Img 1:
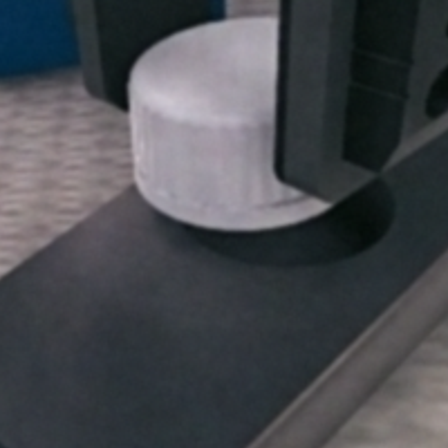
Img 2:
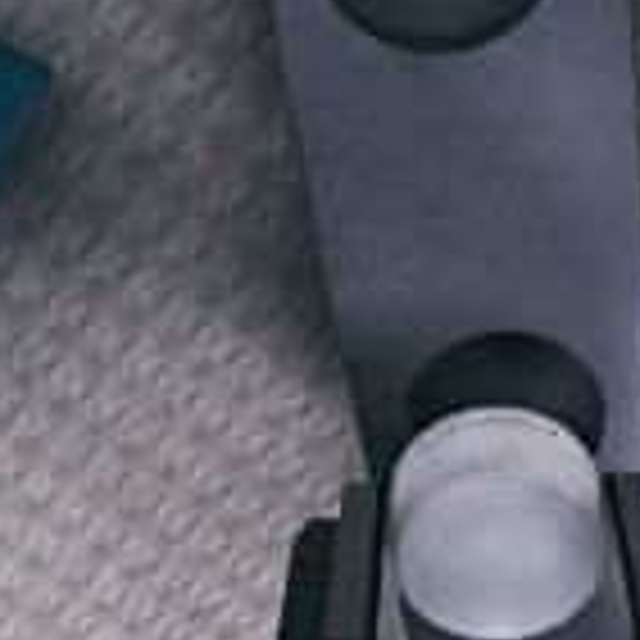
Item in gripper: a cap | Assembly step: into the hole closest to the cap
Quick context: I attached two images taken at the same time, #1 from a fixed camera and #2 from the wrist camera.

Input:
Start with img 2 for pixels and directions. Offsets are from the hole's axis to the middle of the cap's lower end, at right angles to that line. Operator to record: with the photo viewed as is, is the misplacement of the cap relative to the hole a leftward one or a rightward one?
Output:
Leftward
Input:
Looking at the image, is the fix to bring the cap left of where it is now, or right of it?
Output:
The fix is to bring it right.
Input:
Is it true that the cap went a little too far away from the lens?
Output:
Yes
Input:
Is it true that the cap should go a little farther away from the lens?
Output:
No
